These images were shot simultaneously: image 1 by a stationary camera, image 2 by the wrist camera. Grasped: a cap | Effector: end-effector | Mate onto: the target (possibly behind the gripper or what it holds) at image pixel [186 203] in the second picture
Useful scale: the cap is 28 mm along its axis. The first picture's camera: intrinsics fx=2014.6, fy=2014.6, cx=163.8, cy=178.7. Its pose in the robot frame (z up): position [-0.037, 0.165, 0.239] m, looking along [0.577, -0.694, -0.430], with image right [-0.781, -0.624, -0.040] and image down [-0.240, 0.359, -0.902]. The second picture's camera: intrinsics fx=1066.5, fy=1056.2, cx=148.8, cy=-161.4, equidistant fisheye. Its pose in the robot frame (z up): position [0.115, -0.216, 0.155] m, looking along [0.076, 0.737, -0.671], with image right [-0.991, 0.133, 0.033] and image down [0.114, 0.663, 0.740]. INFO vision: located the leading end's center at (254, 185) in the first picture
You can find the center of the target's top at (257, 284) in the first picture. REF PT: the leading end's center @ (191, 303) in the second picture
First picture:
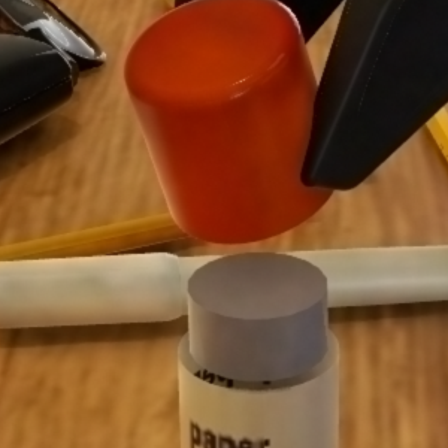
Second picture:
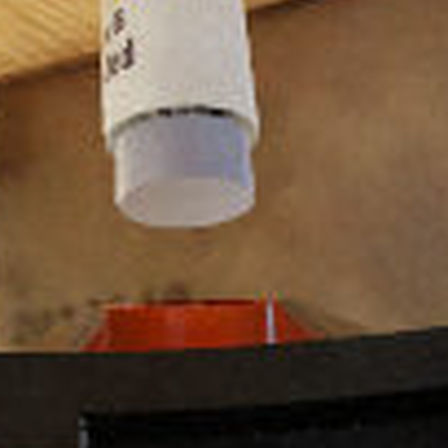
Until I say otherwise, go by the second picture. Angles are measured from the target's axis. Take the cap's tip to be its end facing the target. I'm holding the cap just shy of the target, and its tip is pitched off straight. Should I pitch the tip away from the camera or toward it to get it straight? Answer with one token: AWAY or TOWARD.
AWAY

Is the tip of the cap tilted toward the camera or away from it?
toward

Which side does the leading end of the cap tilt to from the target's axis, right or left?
Right

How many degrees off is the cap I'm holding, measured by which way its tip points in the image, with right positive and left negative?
2°
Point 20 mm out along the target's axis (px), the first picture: (254, 168)
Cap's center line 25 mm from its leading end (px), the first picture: (210, 55)
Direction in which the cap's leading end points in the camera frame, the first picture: [0.28, 0.75, 0.60]
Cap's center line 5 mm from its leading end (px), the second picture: (192, 334)
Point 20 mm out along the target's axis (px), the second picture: (192, 320)
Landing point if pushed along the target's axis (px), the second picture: (186, 203)
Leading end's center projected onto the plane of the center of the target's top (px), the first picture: (256, 284)
